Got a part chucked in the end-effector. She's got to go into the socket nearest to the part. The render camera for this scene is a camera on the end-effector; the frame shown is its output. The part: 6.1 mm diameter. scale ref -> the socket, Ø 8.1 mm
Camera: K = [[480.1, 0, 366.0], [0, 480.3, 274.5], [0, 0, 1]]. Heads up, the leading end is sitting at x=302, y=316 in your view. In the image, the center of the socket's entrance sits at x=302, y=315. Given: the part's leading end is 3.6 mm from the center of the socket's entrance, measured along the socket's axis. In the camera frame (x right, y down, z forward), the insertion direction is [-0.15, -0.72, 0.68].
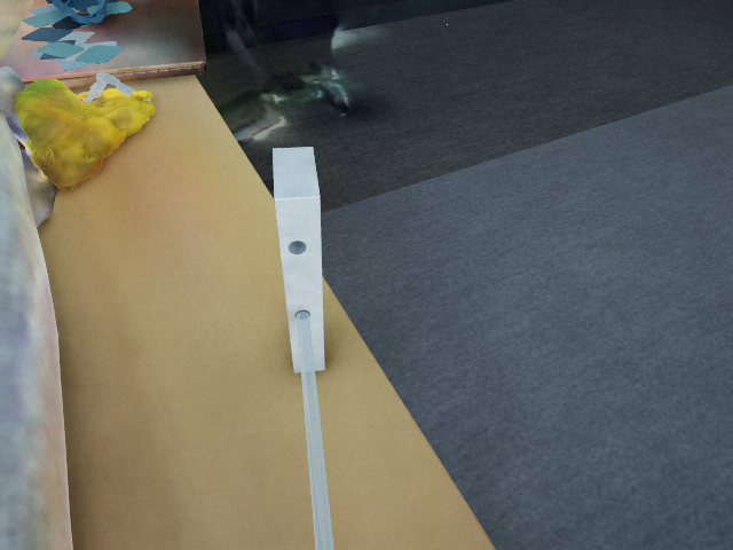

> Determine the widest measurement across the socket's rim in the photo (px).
16
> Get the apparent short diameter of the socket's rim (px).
10
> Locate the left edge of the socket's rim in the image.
x=294, y=315
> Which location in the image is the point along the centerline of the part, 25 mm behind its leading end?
x=306, y=357
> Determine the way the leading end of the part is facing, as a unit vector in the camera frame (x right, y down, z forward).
[-0.16, -0.70, 0.69]
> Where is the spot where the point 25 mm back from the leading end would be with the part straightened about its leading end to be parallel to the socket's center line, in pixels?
x=306, y=358
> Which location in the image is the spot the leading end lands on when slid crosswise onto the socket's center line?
x=302, y=320
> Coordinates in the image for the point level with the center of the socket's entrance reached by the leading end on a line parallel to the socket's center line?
x=302, y=310
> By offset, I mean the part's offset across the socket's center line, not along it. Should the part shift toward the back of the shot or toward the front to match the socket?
Toward the back
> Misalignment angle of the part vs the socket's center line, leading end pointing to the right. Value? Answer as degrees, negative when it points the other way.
-1
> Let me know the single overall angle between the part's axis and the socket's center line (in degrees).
1
